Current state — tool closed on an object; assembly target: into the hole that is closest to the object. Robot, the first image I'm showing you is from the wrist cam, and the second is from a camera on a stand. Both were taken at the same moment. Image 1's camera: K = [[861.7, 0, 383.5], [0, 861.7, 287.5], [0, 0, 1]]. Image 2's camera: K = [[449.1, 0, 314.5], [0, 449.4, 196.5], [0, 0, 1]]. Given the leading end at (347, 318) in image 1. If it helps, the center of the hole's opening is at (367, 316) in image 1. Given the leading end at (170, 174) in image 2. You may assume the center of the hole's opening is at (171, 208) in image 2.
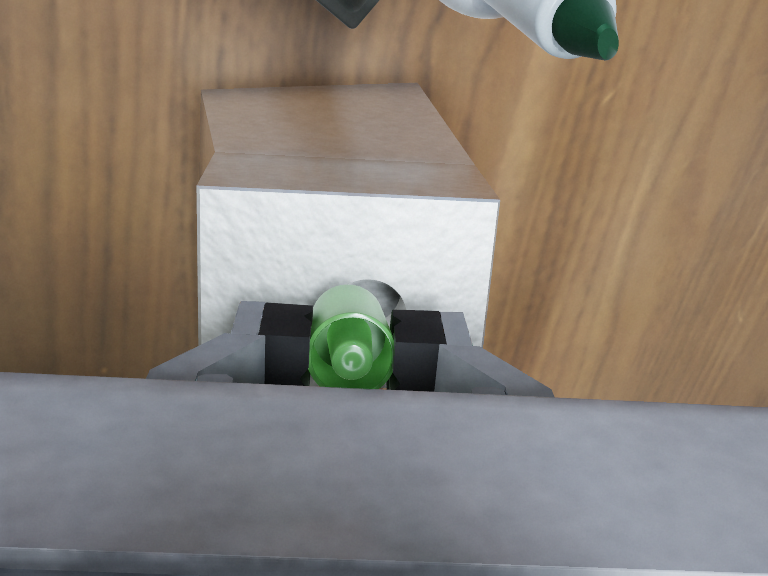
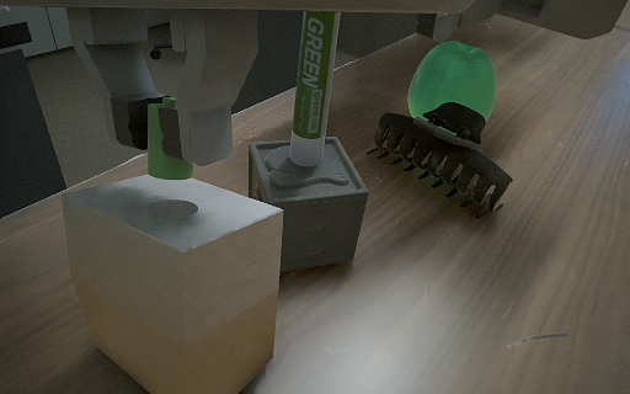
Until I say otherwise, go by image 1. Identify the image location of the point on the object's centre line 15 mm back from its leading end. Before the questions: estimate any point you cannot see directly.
(349, 340)
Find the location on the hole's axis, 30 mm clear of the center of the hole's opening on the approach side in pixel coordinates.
(374, 375)
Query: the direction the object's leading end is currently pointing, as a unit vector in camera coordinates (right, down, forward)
[-0.08, -0.26, 0.96]
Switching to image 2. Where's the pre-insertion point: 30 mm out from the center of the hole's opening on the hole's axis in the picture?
(169, 125)
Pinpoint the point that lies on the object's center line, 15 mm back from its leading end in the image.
(172, 133)
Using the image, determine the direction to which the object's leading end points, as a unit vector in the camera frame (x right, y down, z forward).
[-0.14, 0.95, 0.26]
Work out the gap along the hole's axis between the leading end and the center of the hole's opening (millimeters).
10.6
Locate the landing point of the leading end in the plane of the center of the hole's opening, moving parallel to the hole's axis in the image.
(171, 202)
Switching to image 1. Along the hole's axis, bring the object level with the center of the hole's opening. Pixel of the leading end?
(345, 300)
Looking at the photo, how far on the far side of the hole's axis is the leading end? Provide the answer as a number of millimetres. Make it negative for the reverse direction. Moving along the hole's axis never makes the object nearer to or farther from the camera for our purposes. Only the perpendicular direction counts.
-4.5
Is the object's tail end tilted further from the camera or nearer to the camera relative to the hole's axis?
nearer
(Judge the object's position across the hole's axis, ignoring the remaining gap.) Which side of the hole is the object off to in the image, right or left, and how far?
Left, 4.5 mm
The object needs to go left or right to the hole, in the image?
Right
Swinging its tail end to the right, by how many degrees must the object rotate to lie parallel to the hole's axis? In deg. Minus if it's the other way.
-1
